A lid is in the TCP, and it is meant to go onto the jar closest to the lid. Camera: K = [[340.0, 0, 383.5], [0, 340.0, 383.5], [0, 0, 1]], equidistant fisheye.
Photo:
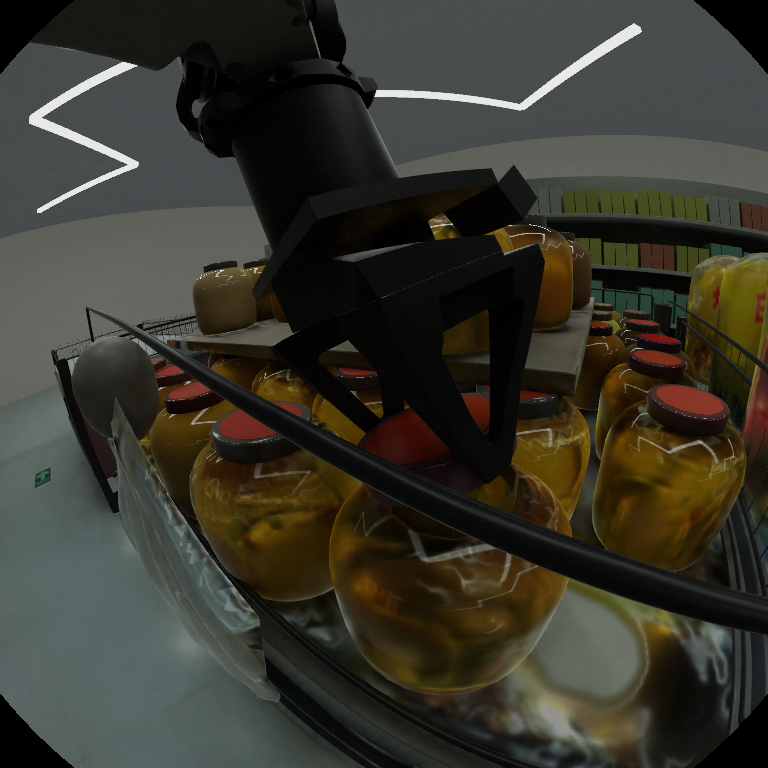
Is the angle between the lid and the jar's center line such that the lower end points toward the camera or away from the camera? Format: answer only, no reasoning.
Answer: Toward

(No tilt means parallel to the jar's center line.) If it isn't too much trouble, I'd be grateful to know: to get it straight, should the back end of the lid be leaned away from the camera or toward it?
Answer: Toward

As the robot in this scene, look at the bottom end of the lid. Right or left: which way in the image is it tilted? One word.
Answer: right

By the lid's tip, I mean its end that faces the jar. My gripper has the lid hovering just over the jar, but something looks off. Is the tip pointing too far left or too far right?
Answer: Too far right.
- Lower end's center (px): (438, 455)
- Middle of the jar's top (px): (452, 474)
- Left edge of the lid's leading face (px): (364, 472)
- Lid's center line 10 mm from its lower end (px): (431, 436)
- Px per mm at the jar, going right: 2.1
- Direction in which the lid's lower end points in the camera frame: [0.34, 0.91, 0.23]
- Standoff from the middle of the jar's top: 11.0 mm
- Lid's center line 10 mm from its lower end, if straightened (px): (437, 435)
